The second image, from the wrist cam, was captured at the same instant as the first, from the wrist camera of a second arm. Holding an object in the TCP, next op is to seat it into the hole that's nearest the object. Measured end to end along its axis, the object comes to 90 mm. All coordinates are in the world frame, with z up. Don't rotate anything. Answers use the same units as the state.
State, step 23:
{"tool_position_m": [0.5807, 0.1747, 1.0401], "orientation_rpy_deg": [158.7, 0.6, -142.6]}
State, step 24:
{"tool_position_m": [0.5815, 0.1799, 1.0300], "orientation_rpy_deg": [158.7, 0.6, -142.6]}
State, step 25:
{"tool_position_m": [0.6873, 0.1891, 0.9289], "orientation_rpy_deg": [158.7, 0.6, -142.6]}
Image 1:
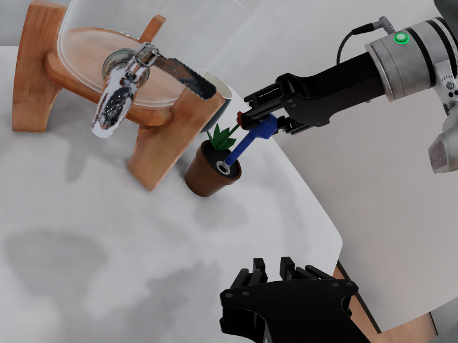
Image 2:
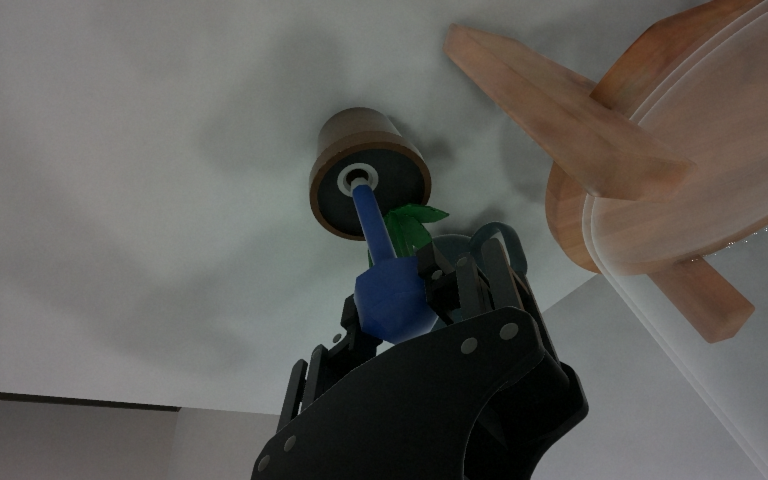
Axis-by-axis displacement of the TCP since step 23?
[0.1066, 0.0144, -0.1112]
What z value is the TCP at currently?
0.9289
